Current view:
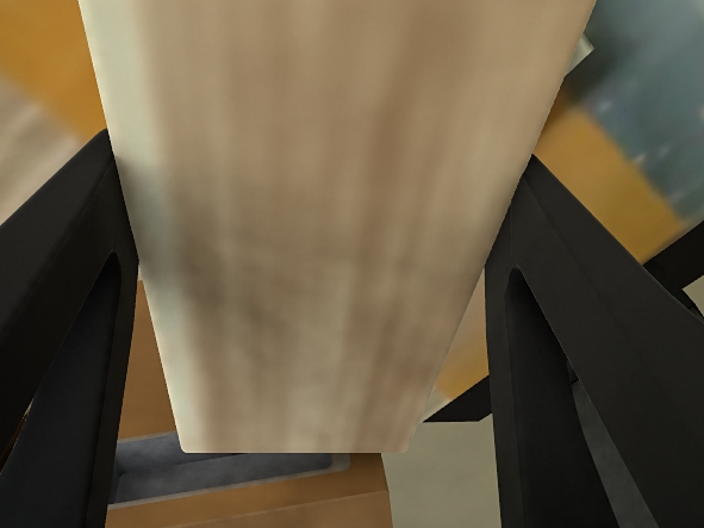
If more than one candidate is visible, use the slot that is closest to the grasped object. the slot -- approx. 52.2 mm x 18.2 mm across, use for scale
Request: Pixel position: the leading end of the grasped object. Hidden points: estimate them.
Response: (296, 424)
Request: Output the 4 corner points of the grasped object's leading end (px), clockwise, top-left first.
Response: (186, 394), (402, 396), (407, 455), (180, 455)
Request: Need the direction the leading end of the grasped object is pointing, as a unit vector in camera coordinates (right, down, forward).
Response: [-0.11, 0.57, 0.81]
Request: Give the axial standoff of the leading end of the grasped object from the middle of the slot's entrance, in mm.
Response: 9.6
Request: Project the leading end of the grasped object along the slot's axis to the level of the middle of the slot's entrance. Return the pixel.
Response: (302, 454)
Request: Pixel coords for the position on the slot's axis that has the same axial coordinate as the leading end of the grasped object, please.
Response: (207, 426)
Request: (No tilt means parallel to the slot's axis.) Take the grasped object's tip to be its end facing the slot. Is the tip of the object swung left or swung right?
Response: It's swung left.
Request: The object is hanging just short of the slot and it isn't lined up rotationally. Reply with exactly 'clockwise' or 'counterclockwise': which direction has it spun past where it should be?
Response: clockwise
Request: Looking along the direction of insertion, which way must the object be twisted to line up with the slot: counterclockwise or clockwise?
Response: counterclockwise
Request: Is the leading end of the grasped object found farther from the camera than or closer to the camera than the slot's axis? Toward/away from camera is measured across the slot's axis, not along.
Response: Closer
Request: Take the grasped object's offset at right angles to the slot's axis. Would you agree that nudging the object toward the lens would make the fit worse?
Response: Yes
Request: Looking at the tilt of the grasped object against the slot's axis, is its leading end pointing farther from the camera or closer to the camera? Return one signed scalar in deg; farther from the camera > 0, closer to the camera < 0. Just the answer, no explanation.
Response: +23
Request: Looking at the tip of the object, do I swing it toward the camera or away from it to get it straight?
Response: Toward
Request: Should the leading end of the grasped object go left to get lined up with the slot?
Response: Yes
